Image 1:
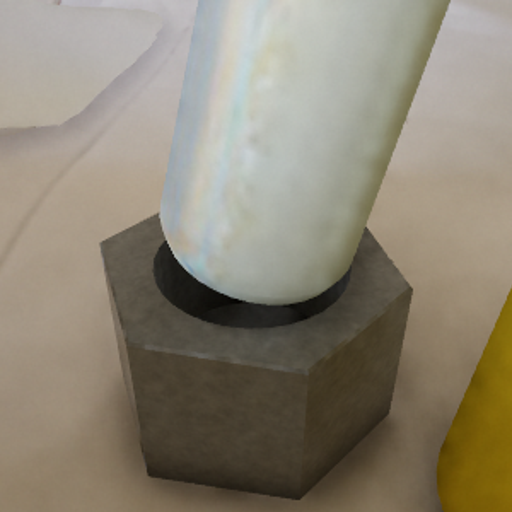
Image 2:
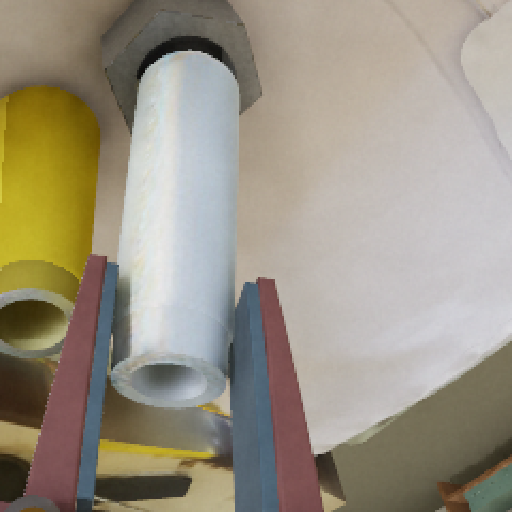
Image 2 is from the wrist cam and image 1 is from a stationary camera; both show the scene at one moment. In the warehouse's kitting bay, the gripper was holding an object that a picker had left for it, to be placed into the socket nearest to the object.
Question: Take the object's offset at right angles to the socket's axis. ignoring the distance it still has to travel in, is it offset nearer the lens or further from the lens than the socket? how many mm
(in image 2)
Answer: further from the lens, 1 mm
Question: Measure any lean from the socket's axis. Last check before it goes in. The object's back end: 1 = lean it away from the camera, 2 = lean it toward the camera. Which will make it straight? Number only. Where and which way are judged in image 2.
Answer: 2
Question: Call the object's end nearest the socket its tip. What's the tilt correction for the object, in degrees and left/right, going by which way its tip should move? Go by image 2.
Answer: 13° left
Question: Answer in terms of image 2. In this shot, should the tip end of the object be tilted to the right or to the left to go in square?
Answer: It should be tilted to the left.
